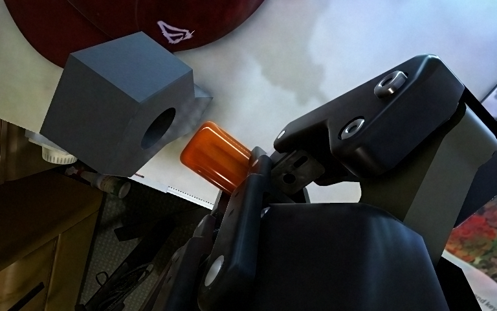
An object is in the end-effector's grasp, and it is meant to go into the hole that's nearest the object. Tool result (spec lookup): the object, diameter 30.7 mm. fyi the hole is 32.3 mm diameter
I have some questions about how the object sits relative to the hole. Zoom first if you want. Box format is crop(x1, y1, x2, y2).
crop(70, 20, 250, 200)
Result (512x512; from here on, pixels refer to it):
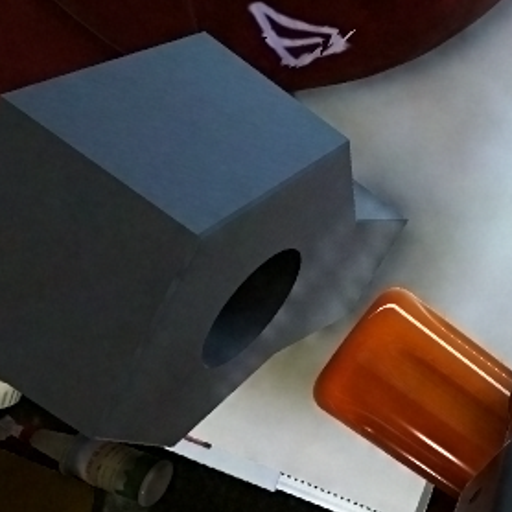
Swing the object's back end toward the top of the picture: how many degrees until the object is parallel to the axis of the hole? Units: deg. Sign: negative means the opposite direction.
0
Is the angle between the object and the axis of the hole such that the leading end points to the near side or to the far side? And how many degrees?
7° to the near side
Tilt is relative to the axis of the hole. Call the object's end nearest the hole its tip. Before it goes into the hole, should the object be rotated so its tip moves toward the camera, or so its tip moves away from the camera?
It should be rotated so its tip moves away from the camera.
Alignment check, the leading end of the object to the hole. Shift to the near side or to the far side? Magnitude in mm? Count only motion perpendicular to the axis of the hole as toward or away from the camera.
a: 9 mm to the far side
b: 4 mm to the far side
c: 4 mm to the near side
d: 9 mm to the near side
a
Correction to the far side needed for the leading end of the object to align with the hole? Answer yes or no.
yes
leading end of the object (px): (348, 337)
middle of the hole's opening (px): (254, 308)
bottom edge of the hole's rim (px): (208, 367)
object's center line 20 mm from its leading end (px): (425, 392)
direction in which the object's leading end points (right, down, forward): [-0.78, -0.59, -0.21]
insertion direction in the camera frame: [-0.81, -0.58, -0.09]
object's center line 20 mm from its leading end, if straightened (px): (426, 392)
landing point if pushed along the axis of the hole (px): (261, 275)
